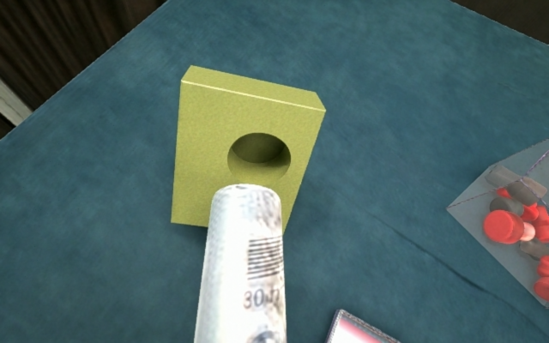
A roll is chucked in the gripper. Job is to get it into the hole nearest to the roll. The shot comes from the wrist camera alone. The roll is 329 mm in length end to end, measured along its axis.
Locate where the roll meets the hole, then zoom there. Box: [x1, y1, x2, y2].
[30, 13, 360, 343]
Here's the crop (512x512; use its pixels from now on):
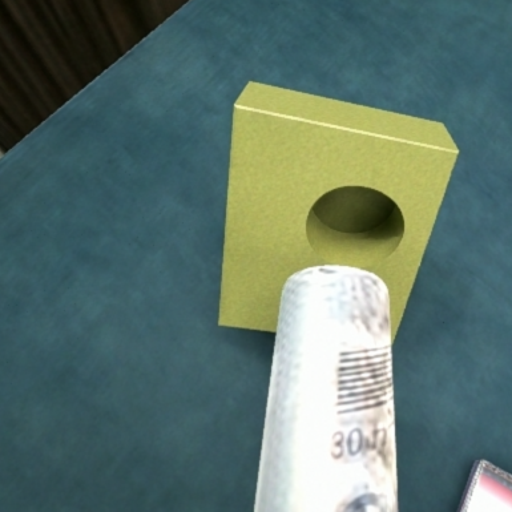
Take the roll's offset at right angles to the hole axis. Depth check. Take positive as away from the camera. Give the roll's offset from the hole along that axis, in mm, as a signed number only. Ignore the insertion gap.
+6
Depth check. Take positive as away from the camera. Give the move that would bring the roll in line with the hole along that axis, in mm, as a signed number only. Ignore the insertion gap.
-6
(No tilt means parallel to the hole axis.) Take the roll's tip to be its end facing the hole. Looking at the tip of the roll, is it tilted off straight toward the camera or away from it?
Toward
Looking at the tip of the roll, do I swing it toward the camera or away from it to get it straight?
Away
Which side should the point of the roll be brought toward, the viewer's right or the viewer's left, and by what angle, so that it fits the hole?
The viewer's left, 2.6°
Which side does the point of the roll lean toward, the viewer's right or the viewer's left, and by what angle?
The viewer's right, 2.6°
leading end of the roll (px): (336, 288)
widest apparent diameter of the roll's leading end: 103 px
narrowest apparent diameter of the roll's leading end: 46 px
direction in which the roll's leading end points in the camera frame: [-0.01, -0.85, 0.53]
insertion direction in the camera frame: [-0.07, -0.54, 0.84]
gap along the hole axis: 29 mm
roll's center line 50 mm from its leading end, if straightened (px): (334, 414)
